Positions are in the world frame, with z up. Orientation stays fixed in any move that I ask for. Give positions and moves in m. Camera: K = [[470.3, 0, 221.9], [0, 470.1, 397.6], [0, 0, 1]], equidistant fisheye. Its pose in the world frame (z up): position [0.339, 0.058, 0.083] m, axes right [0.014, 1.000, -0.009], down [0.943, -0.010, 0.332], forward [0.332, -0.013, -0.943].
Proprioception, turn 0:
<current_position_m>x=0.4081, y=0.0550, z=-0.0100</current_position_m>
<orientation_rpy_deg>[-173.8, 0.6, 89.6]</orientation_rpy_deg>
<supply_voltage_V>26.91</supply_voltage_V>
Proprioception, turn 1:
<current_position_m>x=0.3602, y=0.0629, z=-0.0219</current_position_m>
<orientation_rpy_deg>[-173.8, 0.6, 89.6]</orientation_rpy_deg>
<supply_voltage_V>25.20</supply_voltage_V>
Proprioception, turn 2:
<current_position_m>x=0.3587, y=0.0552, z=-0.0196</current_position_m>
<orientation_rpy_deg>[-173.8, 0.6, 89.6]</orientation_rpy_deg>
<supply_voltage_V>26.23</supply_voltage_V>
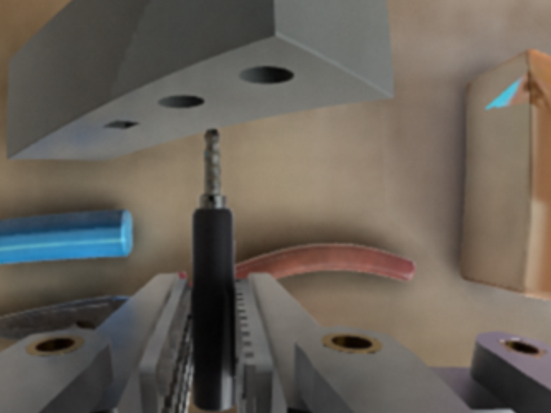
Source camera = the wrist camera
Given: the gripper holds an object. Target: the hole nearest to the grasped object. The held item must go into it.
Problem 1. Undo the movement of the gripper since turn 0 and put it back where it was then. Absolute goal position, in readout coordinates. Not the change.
x=0.4081, y=0.0550, z=-0.0100
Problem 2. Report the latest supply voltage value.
26.23 V
